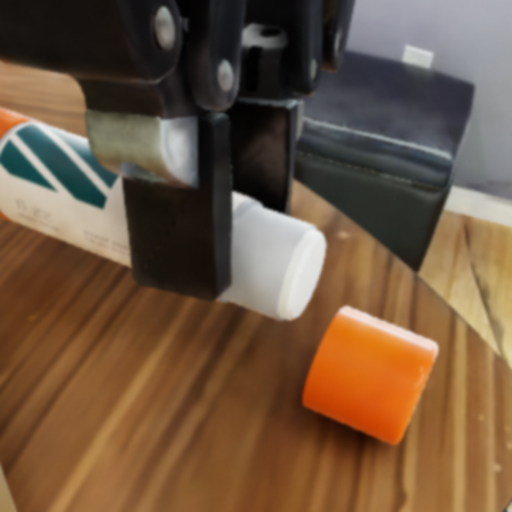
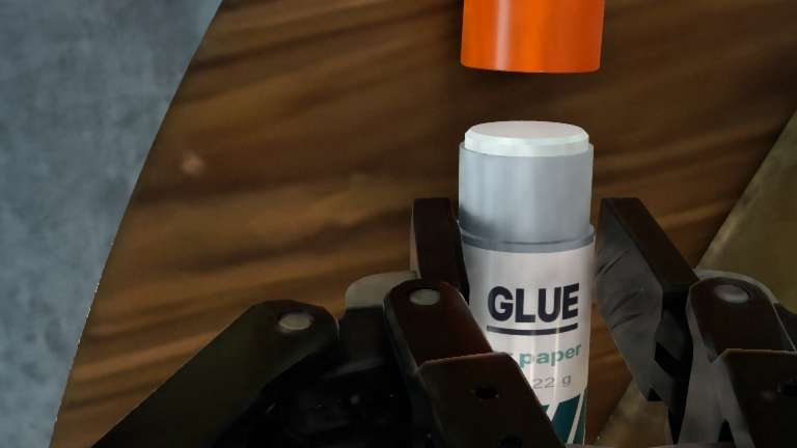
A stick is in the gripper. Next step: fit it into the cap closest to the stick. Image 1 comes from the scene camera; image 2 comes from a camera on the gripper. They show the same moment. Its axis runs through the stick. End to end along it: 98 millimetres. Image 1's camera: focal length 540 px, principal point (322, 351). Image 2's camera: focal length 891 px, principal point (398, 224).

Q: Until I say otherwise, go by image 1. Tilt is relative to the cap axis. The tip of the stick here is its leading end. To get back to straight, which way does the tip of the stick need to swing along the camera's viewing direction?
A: Toward the camera

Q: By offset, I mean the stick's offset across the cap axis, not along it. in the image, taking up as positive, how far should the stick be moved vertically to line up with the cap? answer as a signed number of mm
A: -16.4 mm

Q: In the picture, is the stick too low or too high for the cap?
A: It's too high in the picture.

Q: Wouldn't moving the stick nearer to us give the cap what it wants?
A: No
